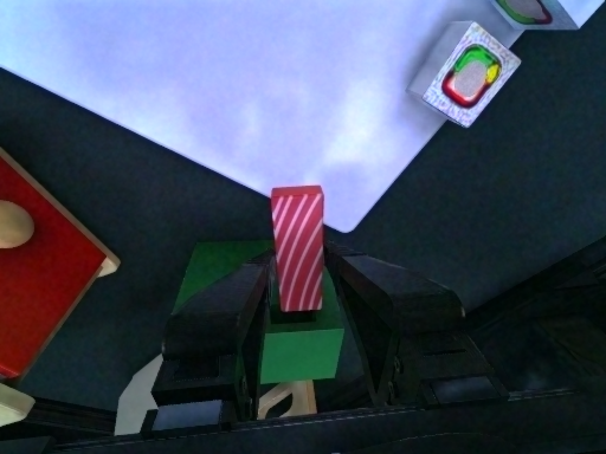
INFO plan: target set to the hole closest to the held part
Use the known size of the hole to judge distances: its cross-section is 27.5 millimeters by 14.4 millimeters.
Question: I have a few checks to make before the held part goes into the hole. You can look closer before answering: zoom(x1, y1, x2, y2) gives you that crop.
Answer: zoom(200, 130, 400, 330)
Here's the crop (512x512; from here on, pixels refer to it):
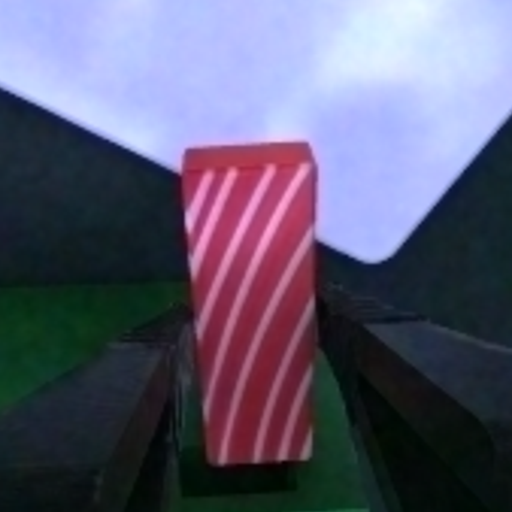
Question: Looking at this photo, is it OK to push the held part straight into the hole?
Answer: Not yet. Swing the held part's back end 3.7° right and 4.3° towards the camera, pivoting on its leading end. Turn it 2.1° counterclockwise, as seen from its back end. Shift the held part 5.0 mm left and 3.6 mm towards the camera. Then slide it straight in.
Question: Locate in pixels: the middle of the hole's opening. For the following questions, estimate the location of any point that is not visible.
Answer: (236, 468)
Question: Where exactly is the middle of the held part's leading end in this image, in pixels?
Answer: (258, 446)
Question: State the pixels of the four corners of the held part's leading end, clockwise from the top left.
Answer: (207, 432), (307, 425), (312, 460), (207, 467)
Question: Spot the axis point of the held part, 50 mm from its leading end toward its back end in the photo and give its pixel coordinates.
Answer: (251, 268)
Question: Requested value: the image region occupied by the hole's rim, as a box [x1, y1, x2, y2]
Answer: [178, 440, 298, 498]
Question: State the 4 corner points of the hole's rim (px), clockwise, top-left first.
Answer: (178, 447), (290, 440), (298, 490), (178, 498)
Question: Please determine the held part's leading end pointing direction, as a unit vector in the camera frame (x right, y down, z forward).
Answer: [0.03, 0.86, 0.51]
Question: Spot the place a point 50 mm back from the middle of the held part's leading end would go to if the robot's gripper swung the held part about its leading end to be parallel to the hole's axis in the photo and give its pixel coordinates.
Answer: (267, 279)
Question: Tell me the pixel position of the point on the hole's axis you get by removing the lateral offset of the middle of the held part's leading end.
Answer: (237, 457)
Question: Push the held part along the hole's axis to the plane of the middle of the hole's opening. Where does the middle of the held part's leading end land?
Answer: (258, 456)
